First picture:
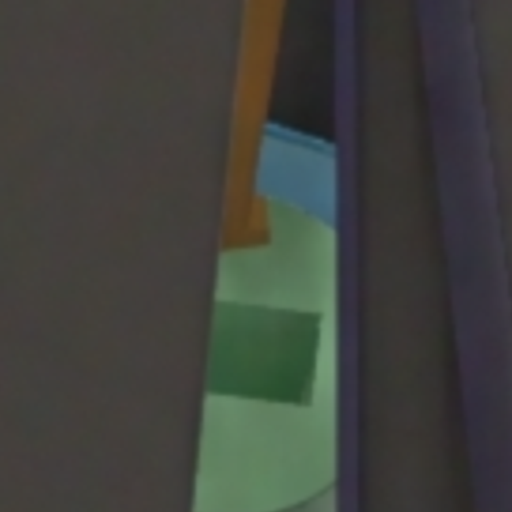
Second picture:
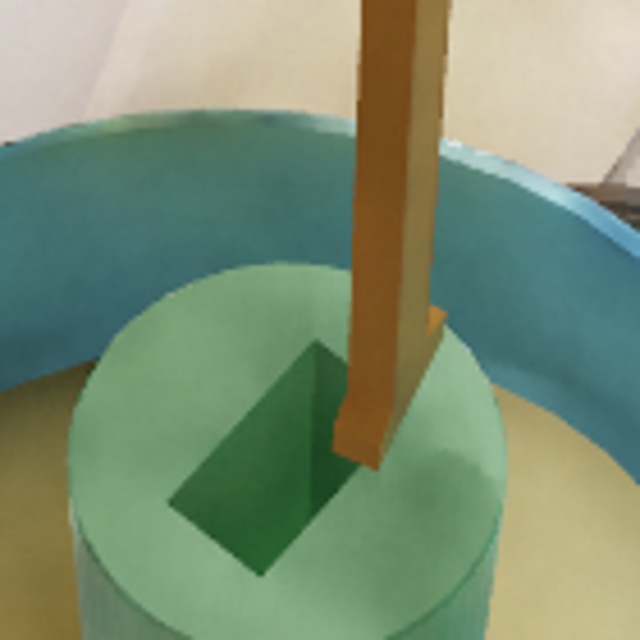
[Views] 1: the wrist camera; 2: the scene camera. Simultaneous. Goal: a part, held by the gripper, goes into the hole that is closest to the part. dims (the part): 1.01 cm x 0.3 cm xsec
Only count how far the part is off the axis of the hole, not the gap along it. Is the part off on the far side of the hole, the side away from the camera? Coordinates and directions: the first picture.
Yes

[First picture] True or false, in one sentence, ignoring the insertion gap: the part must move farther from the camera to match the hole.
False, it must not move farther from the camera.

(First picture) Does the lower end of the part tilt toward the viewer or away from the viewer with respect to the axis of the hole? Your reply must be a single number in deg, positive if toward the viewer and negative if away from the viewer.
-1

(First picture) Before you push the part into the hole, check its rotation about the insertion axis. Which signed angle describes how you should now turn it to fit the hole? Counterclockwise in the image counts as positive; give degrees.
-15°

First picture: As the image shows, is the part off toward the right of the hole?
No

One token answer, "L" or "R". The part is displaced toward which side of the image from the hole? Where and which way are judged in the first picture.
L
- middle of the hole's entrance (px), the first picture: (228, 348)
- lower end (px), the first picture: (206, 235)
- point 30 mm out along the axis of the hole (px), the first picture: (248, 220)
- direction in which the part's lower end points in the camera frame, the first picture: [-0.04, 0.55, 0.83]
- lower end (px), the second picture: (388, 394)
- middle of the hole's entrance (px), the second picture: (287, 456)
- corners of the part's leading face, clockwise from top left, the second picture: (399, 317), (444, 336), (377, 472), (331, 453)
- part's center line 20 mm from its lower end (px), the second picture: (397, 238)
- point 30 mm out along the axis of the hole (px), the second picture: (293, 235)
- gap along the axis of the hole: 11 mm
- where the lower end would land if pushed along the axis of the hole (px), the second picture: (382, 472)
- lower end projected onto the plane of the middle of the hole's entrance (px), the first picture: (201, 282)

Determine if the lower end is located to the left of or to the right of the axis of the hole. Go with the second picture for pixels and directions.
right

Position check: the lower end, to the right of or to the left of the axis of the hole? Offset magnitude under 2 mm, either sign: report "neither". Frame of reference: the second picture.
right
